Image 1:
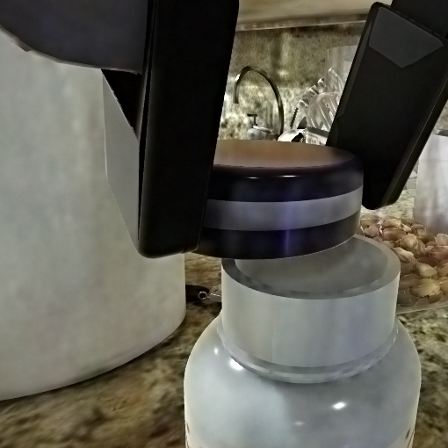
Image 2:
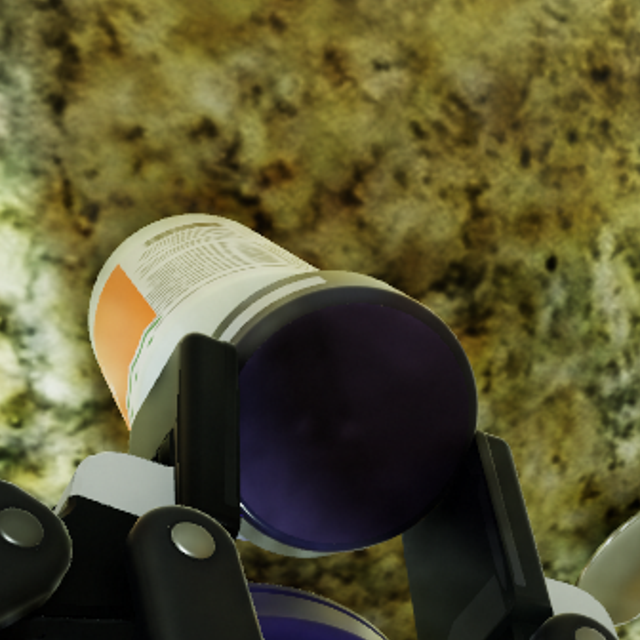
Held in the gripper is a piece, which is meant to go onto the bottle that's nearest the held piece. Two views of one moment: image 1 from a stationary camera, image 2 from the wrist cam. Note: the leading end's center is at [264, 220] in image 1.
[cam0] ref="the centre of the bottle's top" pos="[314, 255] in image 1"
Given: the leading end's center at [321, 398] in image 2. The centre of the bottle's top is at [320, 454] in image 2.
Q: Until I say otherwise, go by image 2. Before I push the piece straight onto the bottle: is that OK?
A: Not yet. Move the piece 1.7 mm to the right and 11.2 mm toward the bottom of the picture. Then guide it straight on.
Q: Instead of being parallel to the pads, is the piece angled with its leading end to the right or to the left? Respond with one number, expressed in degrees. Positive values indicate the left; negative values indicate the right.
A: 1.2
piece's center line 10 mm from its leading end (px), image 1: [264, 174]
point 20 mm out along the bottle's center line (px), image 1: [319, 159]
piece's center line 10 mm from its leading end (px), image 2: [340, 417]
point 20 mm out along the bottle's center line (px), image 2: [362, 498]
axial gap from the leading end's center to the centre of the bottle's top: 5.7 mm
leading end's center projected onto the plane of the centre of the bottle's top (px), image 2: [310, 388]
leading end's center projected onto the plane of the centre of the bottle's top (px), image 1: [264, 246]
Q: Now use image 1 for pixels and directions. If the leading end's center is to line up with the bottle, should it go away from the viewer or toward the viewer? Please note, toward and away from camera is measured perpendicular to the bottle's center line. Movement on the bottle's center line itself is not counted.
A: toward
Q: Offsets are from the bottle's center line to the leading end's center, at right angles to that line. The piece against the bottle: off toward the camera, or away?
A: away
